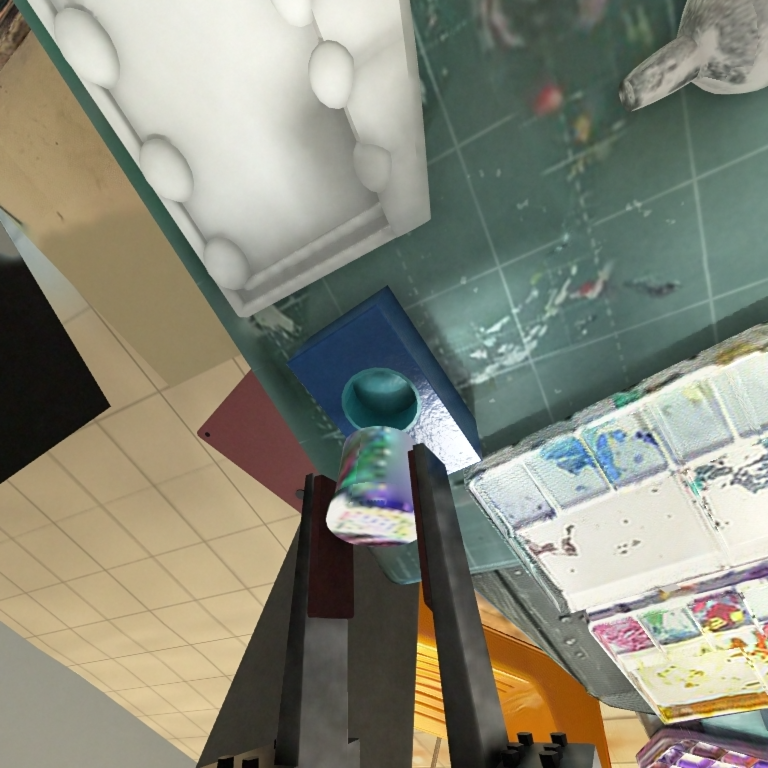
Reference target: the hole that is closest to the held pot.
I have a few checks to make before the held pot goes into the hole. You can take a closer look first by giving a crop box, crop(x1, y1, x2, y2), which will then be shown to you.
crop(250, 270, 500, 520)
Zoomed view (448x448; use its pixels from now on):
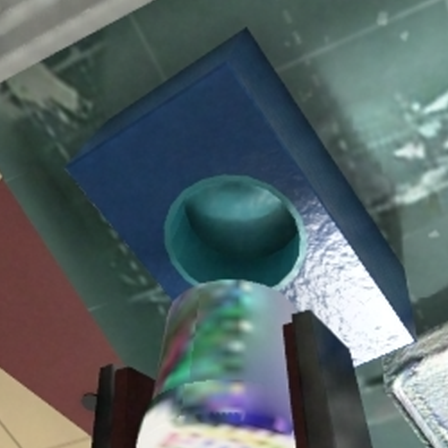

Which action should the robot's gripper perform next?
Swing the held pot's rear end 9° left and 16° toward the camera, pivoting on its leading end. Move the held pot 4.1 mm left and 6.3 mm toward the camera. Then slide it straight in.

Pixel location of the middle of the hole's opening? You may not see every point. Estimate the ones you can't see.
(234, 240)

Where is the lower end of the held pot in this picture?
(233, 321)

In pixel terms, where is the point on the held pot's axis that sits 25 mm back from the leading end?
(228, 431)

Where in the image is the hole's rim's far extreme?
(221, 293)

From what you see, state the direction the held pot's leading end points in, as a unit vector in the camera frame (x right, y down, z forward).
[0.03, -0.70, 0.72]

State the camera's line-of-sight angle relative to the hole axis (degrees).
31°

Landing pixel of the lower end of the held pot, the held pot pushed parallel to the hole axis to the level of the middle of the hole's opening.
(245, 266)

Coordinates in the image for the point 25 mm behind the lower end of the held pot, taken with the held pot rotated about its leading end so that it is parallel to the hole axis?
(214, 404)
